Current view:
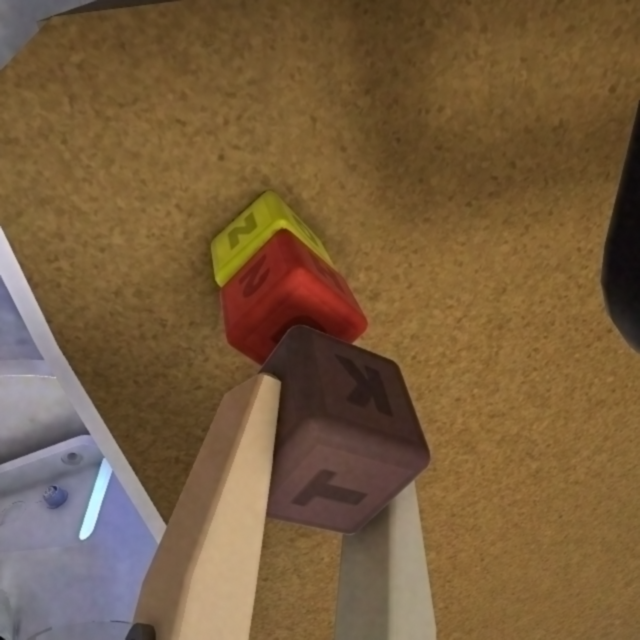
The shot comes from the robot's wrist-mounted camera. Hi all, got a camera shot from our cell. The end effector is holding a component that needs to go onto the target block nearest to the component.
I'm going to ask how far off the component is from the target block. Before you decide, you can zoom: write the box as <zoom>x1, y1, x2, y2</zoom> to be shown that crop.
<zoom>120, 210, 500, 590</zoom>
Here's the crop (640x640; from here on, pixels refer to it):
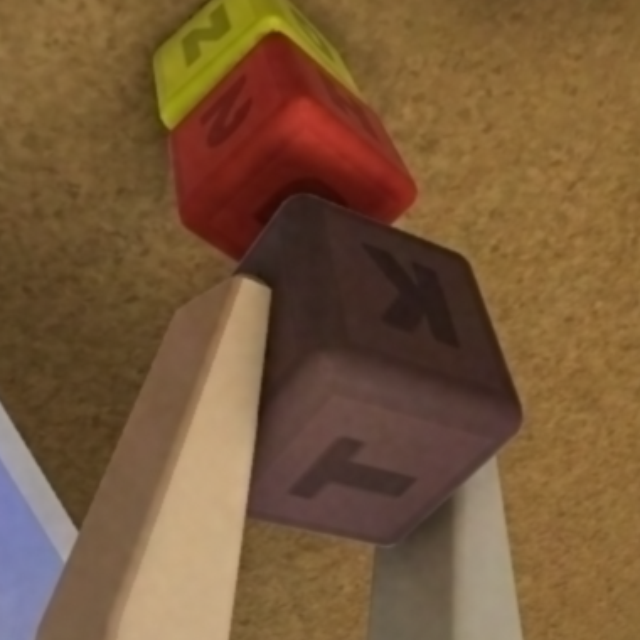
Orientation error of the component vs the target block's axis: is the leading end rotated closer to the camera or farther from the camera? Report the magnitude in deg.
5° closer
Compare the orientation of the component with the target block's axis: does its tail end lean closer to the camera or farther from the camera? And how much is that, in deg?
5° farther
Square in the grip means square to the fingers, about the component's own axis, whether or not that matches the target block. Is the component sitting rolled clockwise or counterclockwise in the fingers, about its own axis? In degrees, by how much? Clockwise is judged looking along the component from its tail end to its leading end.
6° counterclockwise
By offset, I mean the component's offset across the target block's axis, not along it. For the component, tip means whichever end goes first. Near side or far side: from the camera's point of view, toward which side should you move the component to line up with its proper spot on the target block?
Far side
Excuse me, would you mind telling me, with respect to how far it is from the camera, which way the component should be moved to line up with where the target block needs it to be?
Farther from the camera
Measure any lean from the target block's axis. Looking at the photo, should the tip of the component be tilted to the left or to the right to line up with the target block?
To the left.
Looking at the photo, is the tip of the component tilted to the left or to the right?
To the right.
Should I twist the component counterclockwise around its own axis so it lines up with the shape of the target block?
No
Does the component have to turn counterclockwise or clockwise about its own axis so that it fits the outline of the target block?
Clockwise
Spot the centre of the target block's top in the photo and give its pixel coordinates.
[304, 213]
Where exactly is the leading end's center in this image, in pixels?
[329, 288]
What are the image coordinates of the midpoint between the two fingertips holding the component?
[337, 342]
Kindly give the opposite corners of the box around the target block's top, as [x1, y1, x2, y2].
[179, 103, 422, 308]
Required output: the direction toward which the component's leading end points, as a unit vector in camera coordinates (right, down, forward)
[-0.14, -0.63, 0.77]
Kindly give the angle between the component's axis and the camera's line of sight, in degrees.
46
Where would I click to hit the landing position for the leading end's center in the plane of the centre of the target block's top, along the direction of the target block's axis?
[301, 207]
